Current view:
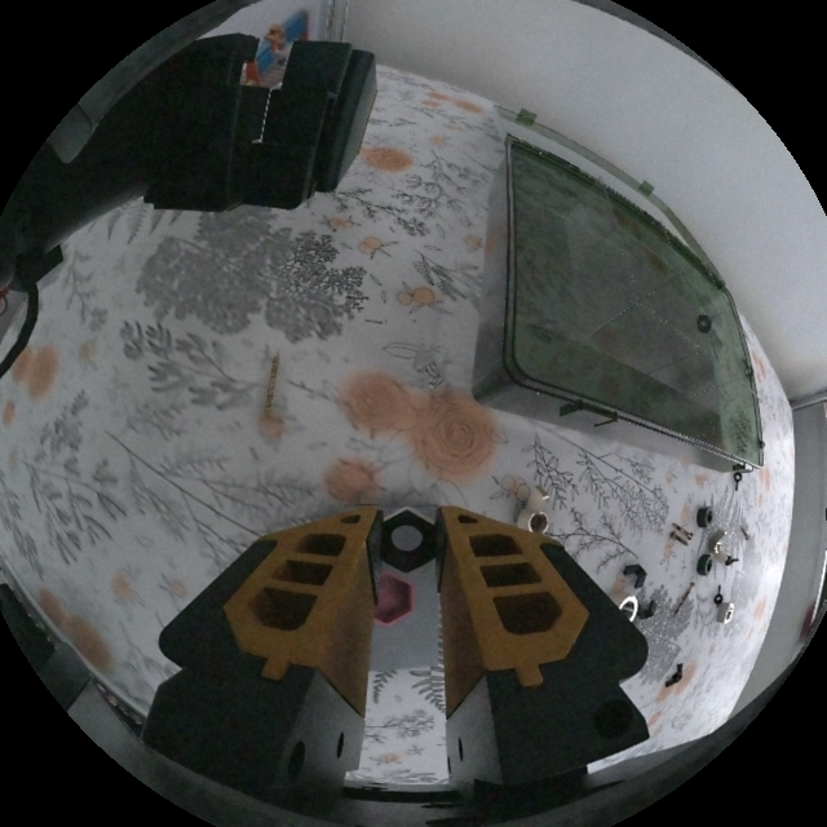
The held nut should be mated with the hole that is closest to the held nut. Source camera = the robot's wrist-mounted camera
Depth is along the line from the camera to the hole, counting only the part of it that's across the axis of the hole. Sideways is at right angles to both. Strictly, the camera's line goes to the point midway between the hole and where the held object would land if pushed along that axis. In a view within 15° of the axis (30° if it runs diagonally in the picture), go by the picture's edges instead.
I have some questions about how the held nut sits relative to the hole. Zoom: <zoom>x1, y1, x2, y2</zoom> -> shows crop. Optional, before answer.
<zoom>250, 300, 600, 650</zoom>
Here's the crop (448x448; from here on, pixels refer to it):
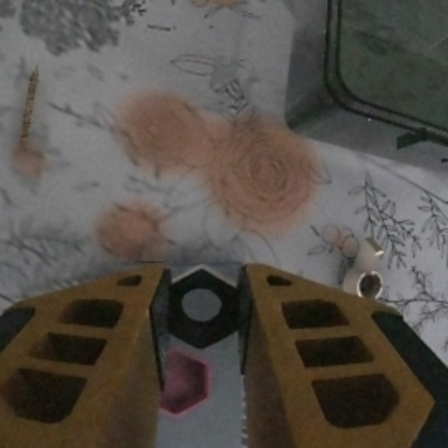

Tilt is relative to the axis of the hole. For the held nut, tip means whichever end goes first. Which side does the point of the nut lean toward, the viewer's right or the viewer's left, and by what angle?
The viewer's right, 12°

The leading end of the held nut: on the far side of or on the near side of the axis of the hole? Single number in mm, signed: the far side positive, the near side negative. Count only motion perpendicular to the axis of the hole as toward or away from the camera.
-30
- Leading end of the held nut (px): (201, 301)
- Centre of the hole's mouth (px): (175, 383)
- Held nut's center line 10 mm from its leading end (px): (200, 310)
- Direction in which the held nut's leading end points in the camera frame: [0.00, 0.17, 0.98]
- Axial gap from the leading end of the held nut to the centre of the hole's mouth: 33 mm
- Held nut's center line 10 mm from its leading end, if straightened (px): (209, 308)
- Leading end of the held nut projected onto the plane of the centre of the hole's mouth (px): (183, 285)
